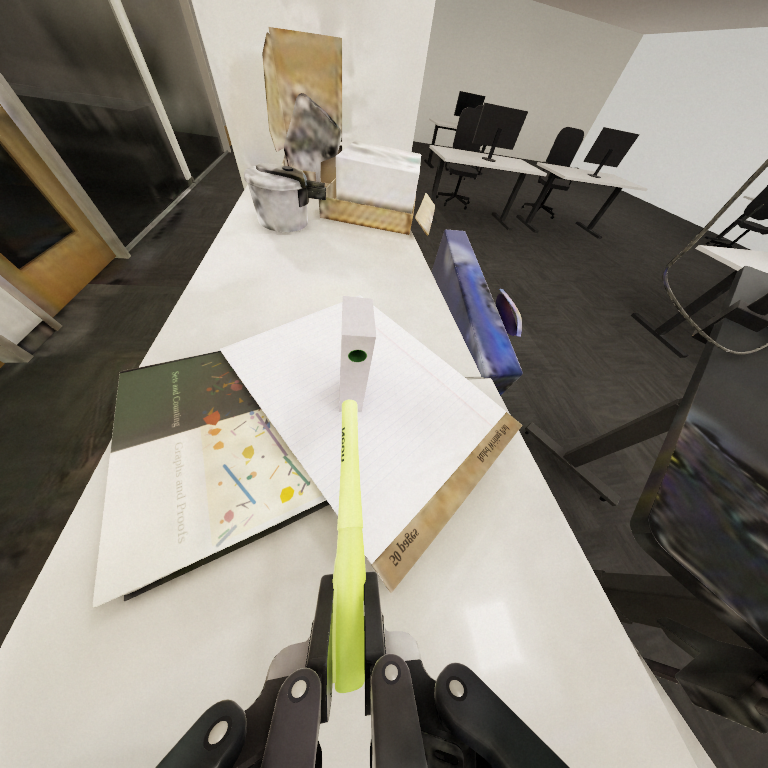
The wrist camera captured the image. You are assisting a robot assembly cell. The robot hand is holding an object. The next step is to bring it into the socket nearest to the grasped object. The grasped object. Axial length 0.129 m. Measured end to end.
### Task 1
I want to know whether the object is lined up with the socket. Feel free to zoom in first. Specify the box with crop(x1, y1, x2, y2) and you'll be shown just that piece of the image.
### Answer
crop(280, 310, 440, 470)
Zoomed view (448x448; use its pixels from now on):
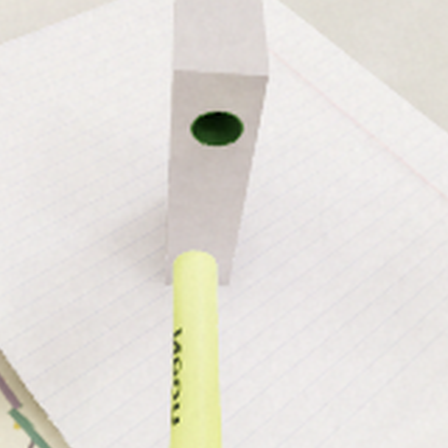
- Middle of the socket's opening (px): (217, 129)
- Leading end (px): (194, 258)
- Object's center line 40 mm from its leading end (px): (194, 416)
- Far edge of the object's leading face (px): (195, 269)
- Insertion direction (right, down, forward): [-0.09, -0.81, 0.58]
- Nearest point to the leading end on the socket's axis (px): (220, 242)
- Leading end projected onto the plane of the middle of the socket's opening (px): (194, 146)
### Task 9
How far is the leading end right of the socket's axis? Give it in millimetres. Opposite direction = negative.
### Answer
-6
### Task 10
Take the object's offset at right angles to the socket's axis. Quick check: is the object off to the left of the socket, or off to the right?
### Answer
It's off to the left.
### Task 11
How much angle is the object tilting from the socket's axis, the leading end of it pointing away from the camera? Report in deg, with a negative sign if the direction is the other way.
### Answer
0
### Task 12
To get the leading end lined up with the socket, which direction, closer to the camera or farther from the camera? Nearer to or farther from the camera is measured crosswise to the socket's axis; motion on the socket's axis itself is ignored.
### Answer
Closer
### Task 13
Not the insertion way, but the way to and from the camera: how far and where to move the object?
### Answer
7 mm closer to the camera
